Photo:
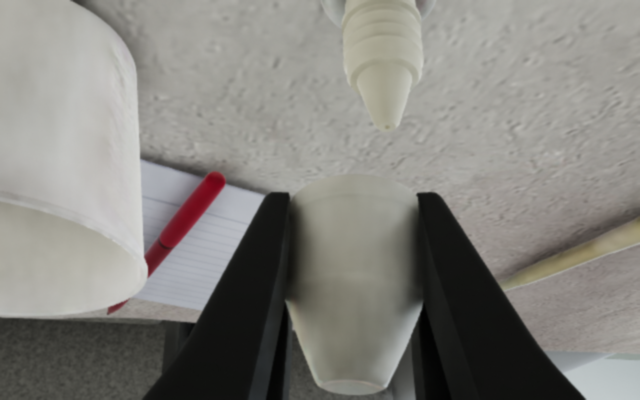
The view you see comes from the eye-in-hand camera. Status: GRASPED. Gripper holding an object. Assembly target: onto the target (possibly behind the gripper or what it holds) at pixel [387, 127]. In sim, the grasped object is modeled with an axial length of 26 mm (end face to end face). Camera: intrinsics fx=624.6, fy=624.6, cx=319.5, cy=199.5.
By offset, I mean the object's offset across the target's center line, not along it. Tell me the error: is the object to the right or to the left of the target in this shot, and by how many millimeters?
To the left, 5.8 millimeters
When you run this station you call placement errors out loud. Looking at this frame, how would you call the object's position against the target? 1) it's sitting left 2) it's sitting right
1
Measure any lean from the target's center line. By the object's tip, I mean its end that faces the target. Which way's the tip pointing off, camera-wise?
Away from the camera.
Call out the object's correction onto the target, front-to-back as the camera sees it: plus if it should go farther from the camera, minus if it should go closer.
+2.2 mm
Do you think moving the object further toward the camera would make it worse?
Yes
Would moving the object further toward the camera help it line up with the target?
No
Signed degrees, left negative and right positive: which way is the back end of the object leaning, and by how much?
-4°
